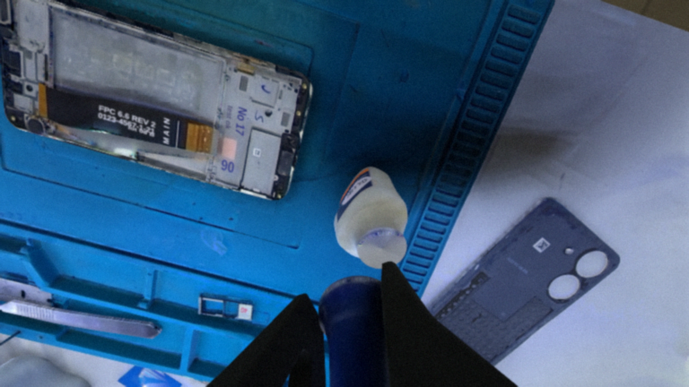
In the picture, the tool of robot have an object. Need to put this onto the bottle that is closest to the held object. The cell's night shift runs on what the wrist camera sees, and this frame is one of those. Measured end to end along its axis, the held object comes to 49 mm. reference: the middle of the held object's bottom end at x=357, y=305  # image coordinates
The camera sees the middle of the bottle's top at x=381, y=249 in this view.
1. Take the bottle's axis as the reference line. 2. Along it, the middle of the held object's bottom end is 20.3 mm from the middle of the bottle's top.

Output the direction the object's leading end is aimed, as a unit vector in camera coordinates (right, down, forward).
[0.01, -0.29, 0.96]
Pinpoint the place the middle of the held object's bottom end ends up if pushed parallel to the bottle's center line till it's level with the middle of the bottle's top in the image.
x=355, y=267
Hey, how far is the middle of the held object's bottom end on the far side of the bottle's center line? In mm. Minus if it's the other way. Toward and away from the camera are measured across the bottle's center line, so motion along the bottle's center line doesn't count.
6.6
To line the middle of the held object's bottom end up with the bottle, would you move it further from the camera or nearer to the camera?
nearer
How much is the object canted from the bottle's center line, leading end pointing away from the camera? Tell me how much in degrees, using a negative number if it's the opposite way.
0
